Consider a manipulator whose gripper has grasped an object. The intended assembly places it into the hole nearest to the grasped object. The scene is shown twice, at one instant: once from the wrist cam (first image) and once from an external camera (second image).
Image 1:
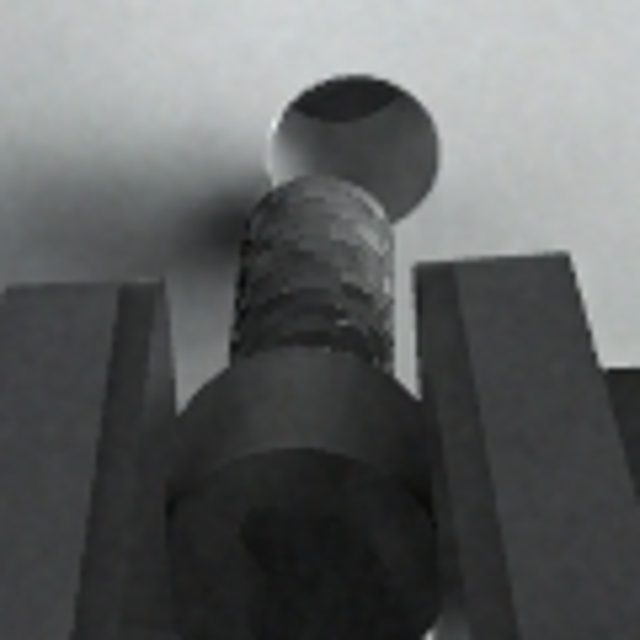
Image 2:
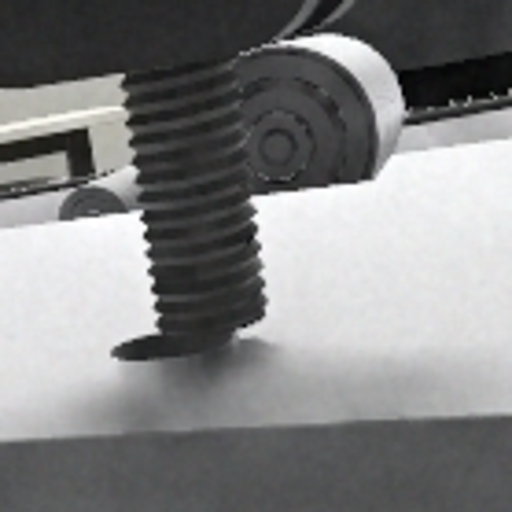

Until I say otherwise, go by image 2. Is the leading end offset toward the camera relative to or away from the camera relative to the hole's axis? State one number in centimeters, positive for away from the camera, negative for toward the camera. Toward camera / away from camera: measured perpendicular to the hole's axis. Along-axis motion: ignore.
-0.32
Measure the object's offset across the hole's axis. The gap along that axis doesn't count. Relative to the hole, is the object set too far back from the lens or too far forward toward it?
Too far forward toward the lens, 3.2 mm.
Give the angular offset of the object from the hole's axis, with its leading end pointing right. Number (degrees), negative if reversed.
0
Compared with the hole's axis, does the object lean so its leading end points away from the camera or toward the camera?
Away
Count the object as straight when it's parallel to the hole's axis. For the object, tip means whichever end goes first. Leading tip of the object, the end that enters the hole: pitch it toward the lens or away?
Toward the lens
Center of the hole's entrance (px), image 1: (353,156)
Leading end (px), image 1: (317,241)
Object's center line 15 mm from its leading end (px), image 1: (308,402)
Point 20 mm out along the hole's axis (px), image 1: (379,355)
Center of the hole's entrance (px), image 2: (170,342)
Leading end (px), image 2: (211,320)
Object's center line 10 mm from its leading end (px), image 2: (192,177)
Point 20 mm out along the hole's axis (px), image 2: (130,58)
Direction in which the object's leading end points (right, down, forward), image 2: [0.18, 0.92, 0.36]
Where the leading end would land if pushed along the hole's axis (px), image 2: (215,346)
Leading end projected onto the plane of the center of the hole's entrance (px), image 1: (316,225)
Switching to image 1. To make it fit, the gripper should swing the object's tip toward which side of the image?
Left
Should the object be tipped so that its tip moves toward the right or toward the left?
Its tip should move toward the left.
